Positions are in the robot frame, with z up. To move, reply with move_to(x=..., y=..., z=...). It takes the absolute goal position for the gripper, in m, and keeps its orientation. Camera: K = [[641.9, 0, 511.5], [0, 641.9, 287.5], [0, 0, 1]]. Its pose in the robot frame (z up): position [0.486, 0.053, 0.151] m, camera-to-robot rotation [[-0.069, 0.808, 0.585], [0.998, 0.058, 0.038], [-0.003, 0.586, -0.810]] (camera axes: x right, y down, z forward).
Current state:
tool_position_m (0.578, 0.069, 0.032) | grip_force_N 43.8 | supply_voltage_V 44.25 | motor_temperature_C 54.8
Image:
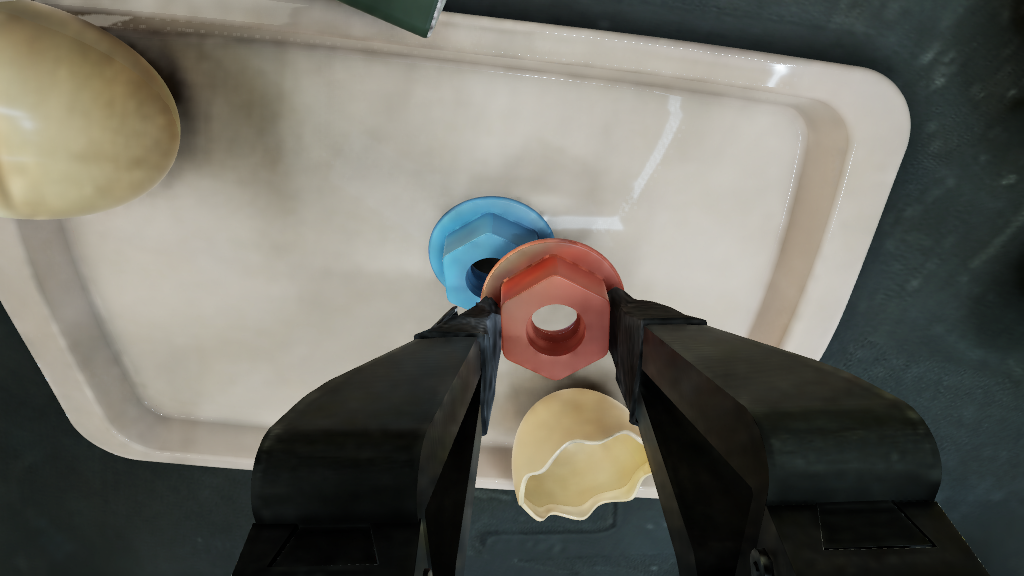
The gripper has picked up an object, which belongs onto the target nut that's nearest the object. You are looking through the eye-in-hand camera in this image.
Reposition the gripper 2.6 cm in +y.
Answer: move_to(x=0.578, y=0.095, z=0.032)

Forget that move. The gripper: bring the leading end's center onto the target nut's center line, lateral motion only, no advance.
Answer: move_to(x=0.579, y=0.054, z=0.032)
